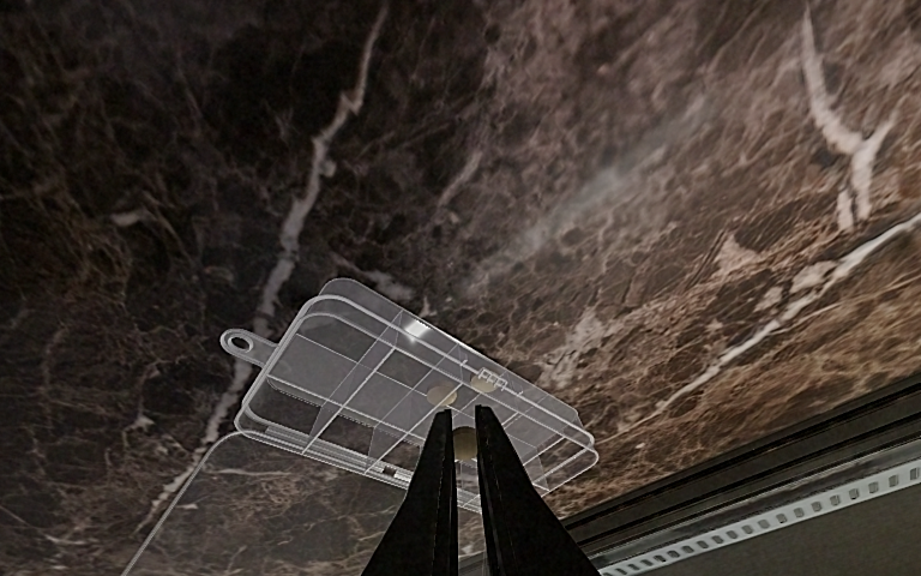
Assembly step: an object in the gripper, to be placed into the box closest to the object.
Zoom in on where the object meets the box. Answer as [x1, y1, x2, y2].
[350, 310, 560, 520]
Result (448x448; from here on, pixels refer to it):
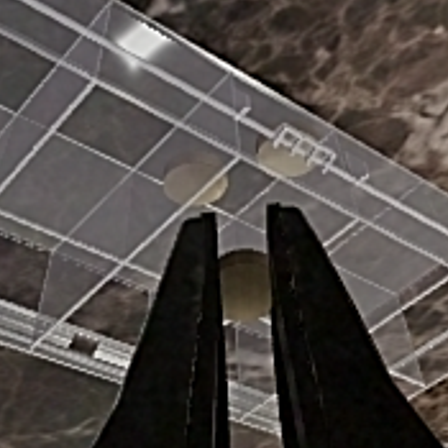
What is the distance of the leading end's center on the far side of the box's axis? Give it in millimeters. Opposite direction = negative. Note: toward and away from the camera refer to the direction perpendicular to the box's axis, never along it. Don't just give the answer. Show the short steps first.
Leading end at (243, 271), box at (240, 240)
Gap along the axis ≈ 2.4 mm
Pushed straight in, it lands at (242, 257)
Its miss has a component of 16.9 px away from the camera
Scale that way ≈ 3.78 px/mm
Offset = 16.9 / 3.78 = 4.5 mm
So: 4.5
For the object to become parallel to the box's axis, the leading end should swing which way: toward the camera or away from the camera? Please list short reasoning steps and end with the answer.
If it were straight, the object would be seen about 57° from end-on
It's seen about 45° from end-on
Its back end leans 57 - 45 = 12° toward the camera, so its leading end points away from the camera
So: Toward
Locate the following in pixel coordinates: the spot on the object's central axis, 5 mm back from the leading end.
(244, 296)
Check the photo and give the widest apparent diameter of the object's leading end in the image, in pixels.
72
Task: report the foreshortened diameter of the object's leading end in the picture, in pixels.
57
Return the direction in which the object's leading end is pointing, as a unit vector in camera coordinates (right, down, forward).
[-0.04, -0.30, 0.95]
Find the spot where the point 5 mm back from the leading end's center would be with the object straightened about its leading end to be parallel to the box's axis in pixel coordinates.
(245, 301)
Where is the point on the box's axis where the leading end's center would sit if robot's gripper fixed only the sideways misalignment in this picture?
(241, 254)
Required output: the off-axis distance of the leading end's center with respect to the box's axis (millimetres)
4.5
